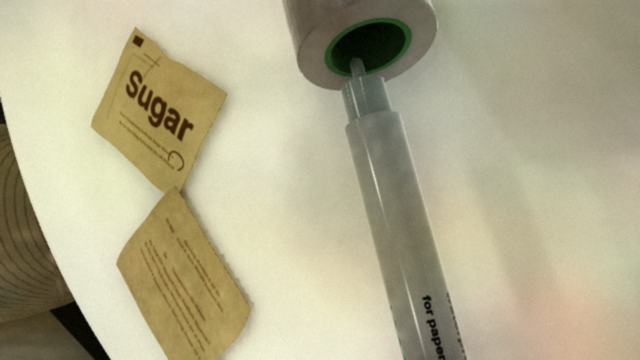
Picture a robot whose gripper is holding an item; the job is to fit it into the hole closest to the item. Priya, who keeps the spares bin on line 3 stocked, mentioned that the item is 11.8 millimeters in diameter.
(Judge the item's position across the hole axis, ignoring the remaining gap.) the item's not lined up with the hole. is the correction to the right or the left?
to the right
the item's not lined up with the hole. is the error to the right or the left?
to the left
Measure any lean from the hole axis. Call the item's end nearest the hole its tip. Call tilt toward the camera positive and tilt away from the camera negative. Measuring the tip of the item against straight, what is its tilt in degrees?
+6.3°
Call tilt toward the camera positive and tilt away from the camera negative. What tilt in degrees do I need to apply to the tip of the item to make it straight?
-6.3°
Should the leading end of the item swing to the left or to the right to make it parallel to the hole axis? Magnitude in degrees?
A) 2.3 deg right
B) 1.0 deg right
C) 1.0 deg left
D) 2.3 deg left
D
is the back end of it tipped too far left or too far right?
left
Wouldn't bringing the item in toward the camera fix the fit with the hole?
No
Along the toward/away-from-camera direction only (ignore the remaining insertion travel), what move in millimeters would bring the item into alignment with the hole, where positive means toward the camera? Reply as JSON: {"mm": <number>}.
{"mm": -1.6}
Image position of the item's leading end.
[354, 58]
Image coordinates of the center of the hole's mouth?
[368, 49]
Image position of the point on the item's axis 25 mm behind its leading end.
[384, 167]
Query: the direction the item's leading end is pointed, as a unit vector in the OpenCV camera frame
[-0.21, -0.94, 0.28]
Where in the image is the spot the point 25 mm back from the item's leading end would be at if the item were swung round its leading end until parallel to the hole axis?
[387, 162]
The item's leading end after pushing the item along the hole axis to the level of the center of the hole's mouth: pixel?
[352, 50]
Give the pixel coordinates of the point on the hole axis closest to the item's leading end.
[370, 57]
